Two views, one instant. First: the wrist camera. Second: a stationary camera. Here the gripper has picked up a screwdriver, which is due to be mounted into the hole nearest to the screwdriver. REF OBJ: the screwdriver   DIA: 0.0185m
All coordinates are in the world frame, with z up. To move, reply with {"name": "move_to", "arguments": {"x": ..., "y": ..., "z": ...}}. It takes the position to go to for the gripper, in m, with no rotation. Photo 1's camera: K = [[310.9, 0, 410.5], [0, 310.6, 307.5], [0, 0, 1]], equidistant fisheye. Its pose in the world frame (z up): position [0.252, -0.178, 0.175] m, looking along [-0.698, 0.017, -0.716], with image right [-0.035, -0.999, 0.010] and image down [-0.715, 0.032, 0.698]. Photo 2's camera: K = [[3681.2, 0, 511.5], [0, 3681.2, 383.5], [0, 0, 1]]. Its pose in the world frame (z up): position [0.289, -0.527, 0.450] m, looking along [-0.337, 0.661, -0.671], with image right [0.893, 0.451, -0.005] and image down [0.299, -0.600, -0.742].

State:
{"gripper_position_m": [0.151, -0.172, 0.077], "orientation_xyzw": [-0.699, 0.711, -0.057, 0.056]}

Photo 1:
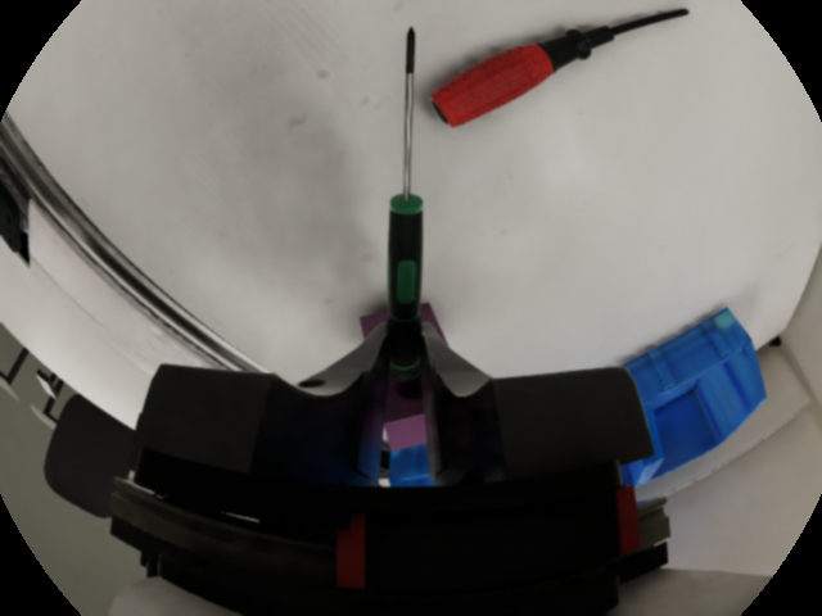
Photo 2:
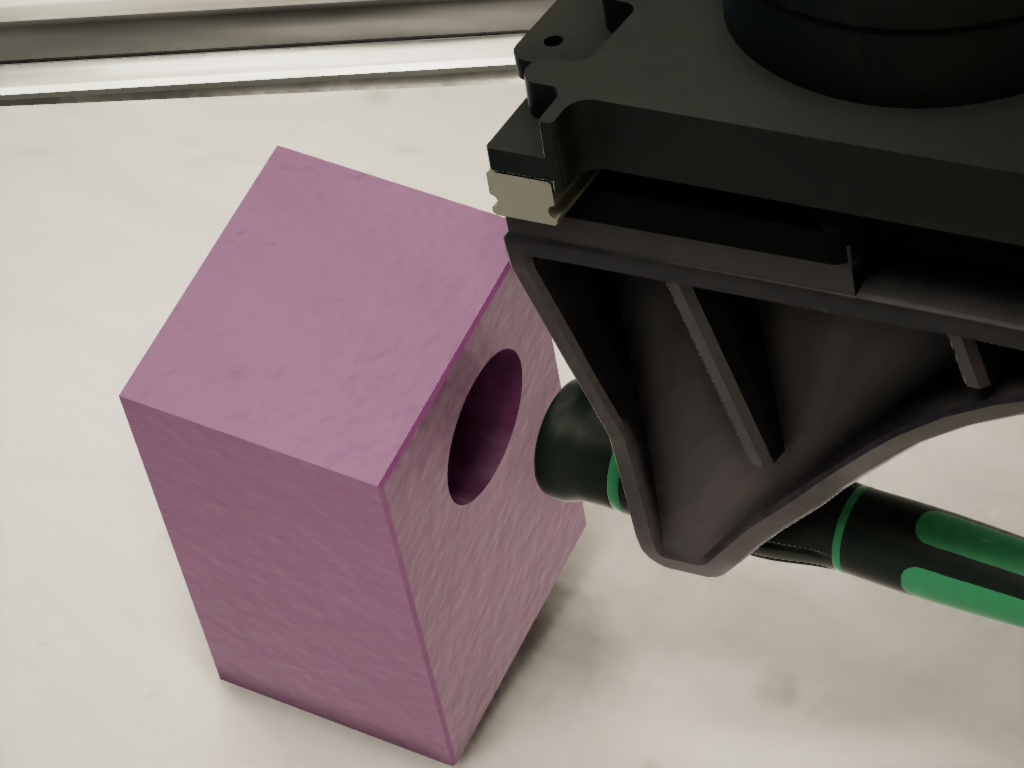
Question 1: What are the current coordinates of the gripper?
[0.151, -0.172, 0.077]

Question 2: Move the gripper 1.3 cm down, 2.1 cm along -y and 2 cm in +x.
{"name": "move_to", "arguments": {"x": 0.171, "y": -0.193, "z": 0.064}}

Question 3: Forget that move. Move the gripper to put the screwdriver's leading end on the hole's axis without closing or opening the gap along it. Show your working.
Now at [0.151, -0.172, 0.077]
Move by [0.000, -0.005, 0.002]
x: 0.151 + 0.000 = 0.151
y: -0.172 - 0.005 = -0.177
z: 0.077 + 0.002 = 0.079
Answer: {"name": "move_to", "arguments": {"x": 0.151, "y": -0.177, "z": 0.079}}
